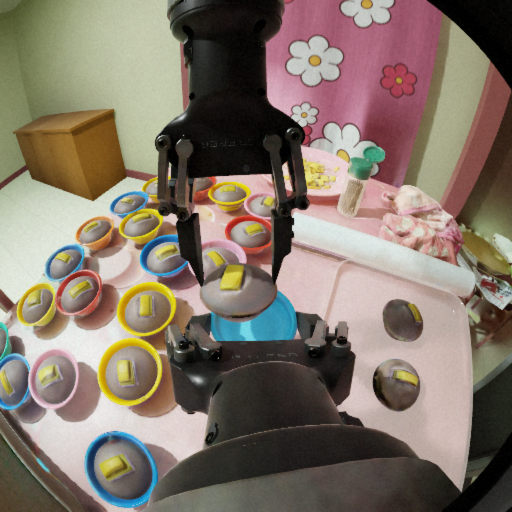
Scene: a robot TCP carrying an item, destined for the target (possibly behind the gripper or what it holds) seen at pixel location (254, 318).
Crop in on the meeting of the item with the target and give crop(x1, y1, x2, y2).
crop(150, 240, 320, 410)
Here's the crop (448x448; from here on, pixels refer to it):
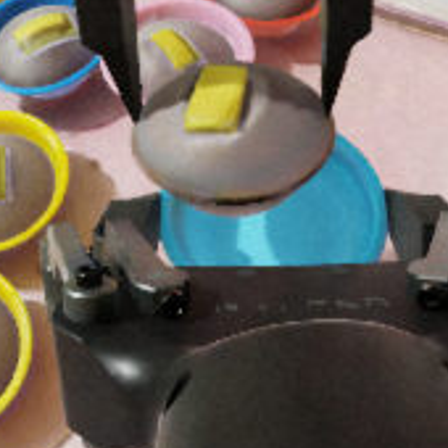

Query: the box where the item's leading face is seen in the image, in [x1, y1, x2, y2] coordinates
[172, 128, 302, 220]

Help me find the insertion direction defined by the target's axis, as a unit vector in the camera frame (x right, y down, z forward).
[-0.04, 0.69, 0.72]

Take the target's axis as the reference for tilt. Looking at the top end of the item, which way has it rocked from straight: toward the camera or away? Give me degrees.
Away from the camera, 12.5°

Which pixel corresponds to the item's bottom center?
x=237, y=171

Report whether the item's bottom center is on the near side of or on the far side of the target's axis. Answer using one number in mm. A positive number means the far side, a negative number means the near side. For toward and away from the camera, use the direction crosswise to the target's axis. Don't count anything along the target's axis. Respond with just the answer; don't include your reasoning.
7.0

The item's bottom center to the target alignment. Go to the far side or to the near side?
near side

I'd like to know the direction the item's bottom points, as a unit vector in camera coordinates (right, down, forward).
[0.02, 0.83, 0.55]

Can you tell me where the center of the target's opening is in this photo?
x=274, y=205

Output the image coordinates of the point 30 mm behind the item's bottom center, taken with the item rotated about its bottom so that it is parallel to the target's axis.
x=237, y=114

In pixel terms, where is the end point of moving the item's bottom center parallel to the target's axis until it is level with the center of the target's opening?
x=237, y=186

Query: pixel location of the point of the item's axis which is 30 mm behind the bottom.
x=231, y=98

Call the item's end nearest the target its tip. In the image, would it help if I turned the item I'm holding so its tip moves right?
No

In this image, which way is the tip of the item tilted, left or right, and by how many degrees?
Right, 3.9 degrees

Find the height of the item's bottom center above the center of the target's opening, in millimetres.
9.3 mm
